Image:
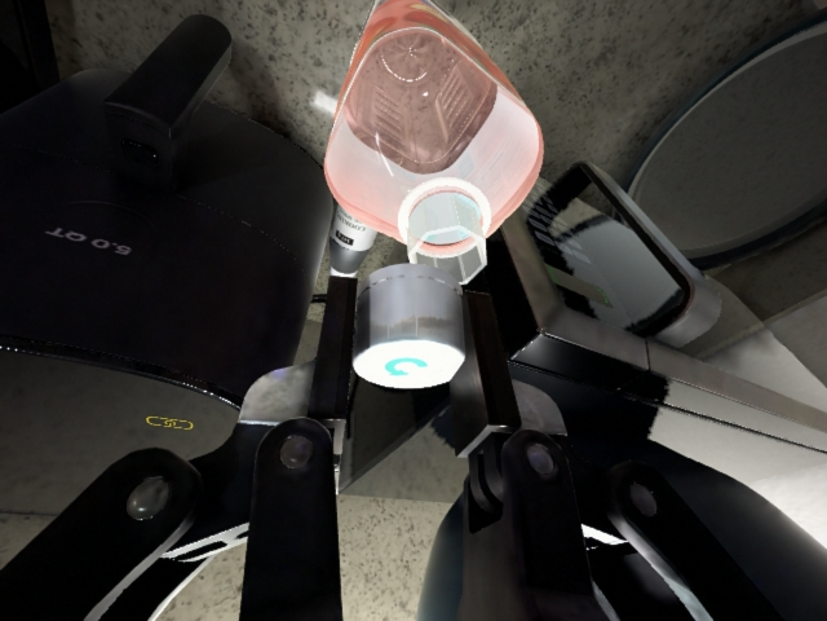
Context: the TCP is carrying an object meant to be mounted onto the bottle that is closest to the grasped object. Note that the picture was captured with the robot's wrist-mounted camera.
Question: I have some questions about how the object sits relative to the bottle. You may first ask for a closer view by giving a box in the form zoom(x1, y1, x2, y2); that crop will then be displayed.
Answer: zoom(290, 160, 550, 420)
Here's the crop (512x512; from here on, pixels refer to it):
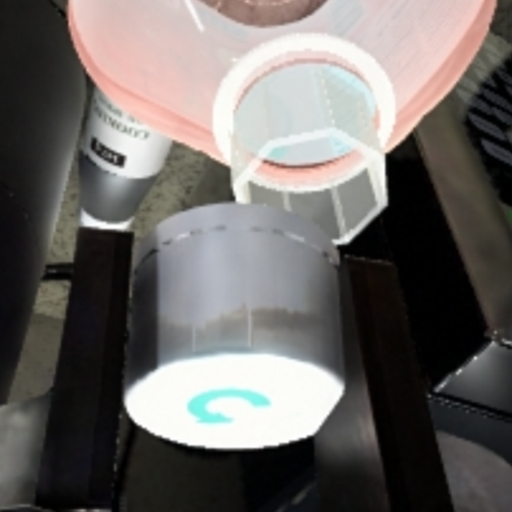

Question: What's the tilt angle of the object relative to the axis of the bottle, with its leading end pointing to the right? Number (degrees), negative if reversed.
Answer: +3

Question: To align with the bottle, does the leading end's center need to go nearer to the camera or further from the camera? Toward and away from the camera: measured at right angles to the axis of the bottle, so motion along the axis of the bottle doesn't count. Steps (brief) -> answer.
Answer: Leading end at (237, 269), bottle at (310, 195)
Gap along the axis ≈ 10.9 mm
Pushed straight on, it lands at (234, 221)
Its miss has a component of 16.0 px further from the camera
Scale that way ≈ 4.79 px/mm
Offset = 16.0 / 4.79 = 3.3 mm
So: Nearer

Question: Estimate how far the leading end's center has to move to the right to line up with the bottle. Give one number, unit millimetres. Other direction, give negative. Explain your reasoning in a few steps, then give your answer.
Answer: Leading end at (237, 269), bottle at (310, 195)
Gap along the axis ≈ 10.9 mm
Pushed straight on, it lands at (234, 221)
Its miss has a component of 78.6 px to the left
Scale that way ≈ 6.26 px/mm
Offset = 78.6 / 6.26 = 12.6 mm
So: +12.6

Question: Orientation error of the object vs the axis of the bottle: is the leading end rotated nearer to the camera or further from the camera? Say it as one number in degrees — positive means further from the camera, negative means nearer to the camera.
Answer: -7

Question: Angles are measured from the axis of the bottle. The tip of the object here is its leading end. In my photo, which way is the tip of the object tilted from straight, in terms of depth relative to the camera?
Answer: Toward the camera

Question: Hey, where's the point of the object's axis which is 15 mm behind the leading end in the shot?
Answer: (238, 356)

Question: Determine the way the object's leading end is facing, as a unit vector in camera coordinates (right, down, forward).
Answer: [-0.01, -0.83, 0.56]

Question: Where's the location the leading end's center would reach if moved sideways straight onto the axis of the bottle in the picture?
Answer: (319, 243)

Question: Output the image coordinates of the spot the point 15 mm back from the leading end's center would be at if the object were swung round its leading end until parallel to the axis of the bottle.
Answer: (242, 348)
